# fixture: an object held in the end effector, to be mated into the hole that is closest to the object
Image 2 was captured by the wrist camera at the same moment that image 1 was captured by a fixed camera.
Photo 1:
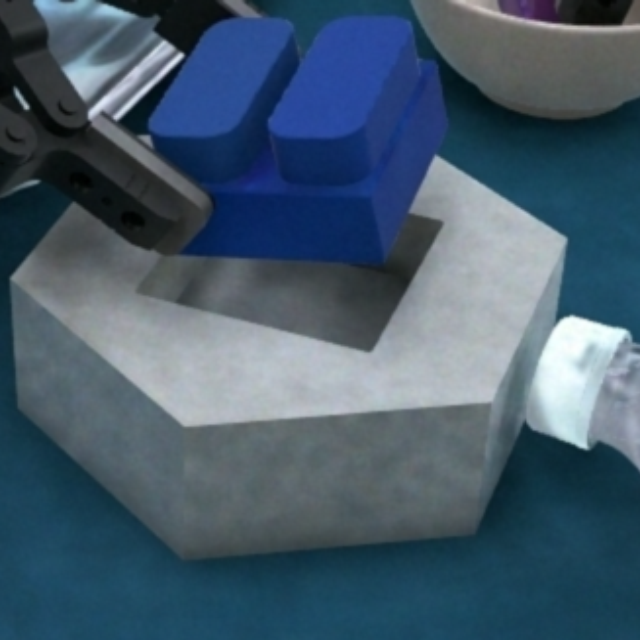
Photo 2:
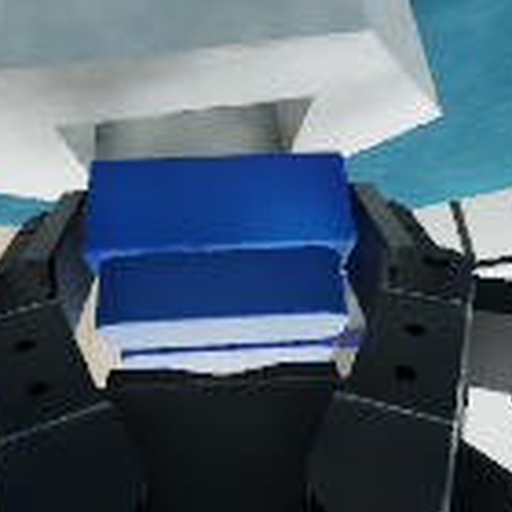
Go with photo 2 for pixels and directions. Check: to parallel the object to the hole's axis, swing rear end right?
yes

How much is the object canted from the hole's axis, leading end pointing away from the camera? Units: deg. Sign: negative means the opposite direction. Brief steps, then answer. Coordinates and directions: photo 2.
If it were straight, the object would be seen about 79° from end-on
It's seen about 68° from end-on
Its rear end leans 79 - 68 = 11° toward the camera, so its leading end points away from the camera
=> +11

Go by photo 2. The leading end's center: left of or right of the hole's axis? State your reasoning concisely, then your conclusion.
Leading end at [220, 204], hole at [190, 147]
Gap along the axis ≈ 16.9 mm
Pushed straight in, it lands at [212, 145]
Its miss has a component of 22.1 px right
Scale that way ≈ 3.48 px/mm
Offset = 22.1 / 3.48 = 6.4 mm
=> right

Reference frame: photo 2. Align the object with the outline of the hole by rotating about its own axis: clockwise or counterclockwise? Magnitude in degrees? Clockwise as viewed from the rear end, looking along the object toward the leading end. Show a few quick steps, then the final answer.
Across its leading end, its midline runs from [111, 208] to [328, 199]
Matched to the hole, that would run from [110, 207] to [327, 200]
So it's rolled about 1° counterclockwise
=> 1° clockwise
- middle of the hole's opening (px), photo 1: [293, 256]
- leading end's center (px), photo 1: [307, 191]
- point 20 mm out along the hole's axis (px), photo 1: [296, 193]
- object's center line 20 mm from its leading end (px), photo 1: [292, 129]
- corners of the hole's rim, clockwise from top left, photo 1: [223, 170], [445, 221], [371, 353], [133, 292]
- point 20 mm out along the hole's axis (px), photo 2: [198, 218]
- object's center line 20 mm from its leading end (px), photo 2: [222, 277]
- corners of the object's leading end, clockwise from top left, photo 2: [89, 158], [342, 147], [317, 238], [127, 246]
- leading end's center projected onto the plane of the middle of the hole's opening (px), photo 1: [304, 244]

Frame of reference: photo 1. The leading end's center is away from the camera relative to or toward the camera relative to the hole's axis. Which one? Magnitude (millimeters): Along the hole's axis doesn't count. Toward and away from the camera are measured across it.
5.8 mm away

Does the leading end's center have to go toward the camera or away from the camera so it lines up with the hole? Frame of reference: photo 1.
toward

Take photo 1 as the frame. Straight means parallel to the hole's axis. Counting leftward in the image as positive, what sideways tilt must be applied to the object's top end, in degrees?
-13°
